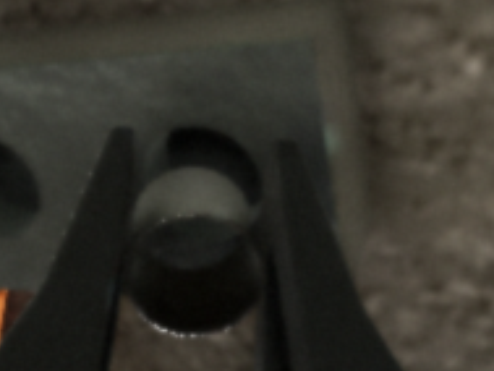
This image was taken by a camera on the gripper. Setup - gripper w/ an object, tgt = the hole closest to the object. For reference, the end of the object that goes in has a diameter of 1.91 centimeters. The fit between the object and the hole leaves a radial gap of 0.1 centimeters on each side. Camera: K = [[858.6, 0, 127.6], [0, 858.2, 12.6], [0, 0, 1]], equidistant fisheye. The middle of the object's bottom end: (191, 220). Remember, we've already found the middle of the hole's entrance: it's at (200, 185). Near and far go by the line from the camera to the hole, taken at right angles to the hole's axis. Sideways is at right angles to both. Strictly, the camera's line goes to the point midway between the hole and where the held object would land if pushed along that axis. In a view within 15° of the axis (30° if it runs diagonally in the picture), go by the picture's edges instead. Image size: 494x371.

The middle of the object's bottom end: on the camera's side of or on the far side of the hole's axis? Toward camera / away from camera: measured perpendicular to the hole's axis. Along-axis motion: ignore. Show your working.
Leading end at (191, 220), hole at (200, 185)
Gap along the axis ≈ 3.8 mm
Pushed straight in, it lands at (198, 210)
Its miss has a component of 21.5 px away from the camera
Scale that way ≈ 5.05 px/mm
Offset = 21.5 / 5.05 = 4.3 mm
Answer: far side

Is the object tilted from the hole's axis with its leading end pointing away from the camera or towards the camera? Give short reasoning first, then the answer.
Leading end at (191, 220)
20 mm back along its center line: (195, 276)
If it were straight, that would be at (146, 282)
The difference has a component of 28.1 px towards the camera
At about 5.46 px/mm, that's 28.1 / 5.46 = 5.1 mm
Its tail end leans asin(5.1 / 20) = 15° that way, so its leading end points away from the camera
Answer: away

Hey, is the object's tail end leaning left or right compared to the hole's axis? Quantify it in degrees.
right, 15 degrees
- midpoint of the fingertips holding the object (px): (201, 150)
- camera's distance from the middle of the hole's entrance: 14.3 cm
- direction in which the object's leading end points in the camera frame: [0.04, -0.17, 0.98]
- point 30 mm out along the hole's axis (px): (131, 276)
